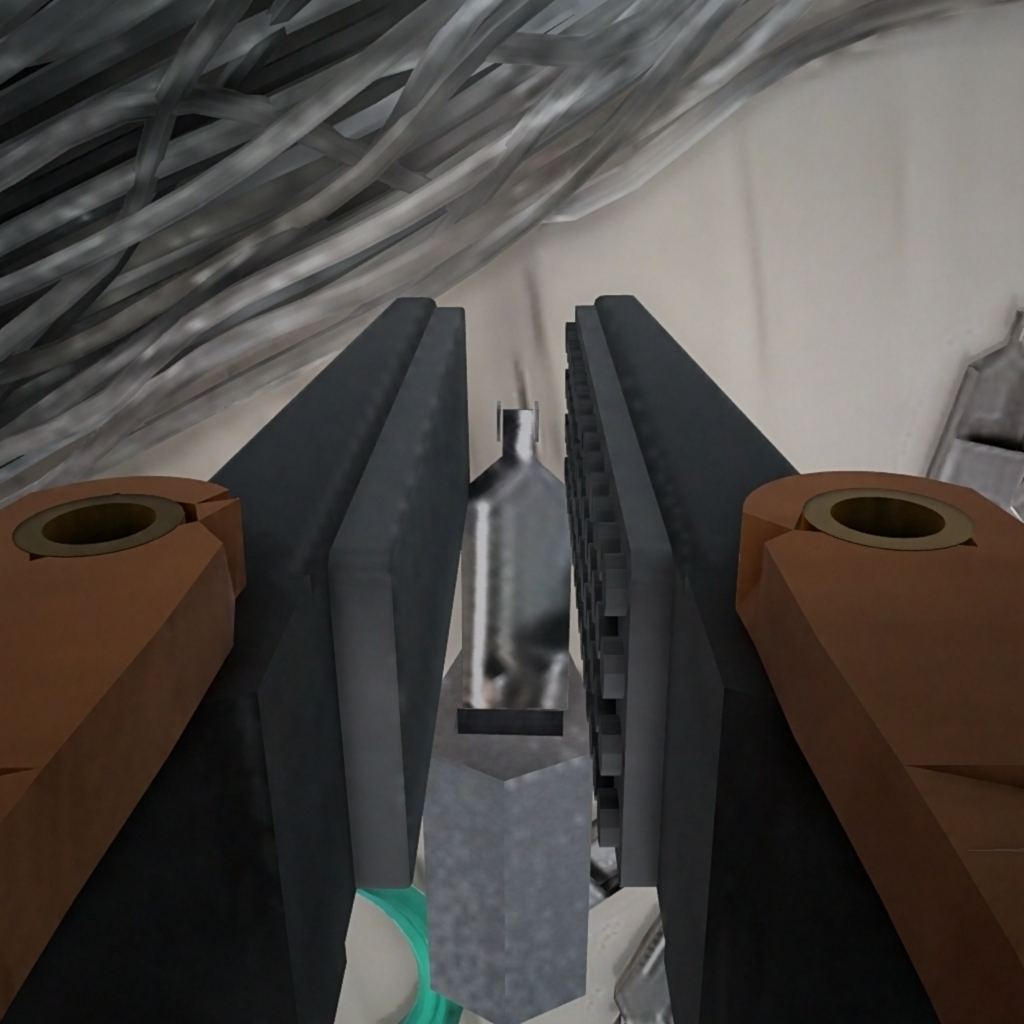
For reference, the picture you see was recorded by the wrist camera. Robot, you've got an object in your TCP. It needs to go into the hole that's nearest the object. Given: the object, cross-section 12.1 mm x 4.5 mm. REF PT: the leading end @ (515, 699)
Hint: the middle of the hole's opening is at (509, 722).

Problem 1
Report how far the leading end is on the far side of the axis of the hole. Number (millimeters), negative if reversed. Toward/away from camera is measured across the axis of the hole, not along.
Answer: 0
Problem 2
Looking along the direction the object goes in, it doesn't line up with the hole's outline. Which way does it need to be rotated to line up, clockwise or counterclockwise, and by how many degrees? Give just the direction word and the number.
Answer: clockwise 2.8
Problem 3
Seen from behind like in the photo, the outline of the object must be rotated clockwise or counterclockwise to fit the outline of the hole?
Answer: clockwise
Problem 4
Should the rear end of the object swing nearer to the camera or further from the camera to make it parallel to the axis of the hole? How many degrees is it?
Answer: nearer, 4.3°
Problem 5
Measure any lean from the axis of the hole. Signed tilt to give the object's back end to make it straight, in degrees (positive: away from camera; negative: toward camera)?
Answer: -4.3°
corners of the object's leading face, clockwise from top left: (464, 690), (565, 690), (567, 709), (462, 709)
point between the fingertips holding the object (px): (515, 404)
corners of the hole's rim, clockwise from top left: (457, 708), (563, 711), (563, 736), (452, 733)
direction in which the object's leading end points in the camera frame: [-0.01, 0.95, 0.31]
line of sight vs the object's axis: 61.3°
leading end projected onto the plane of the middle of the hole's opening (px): (515, 719)
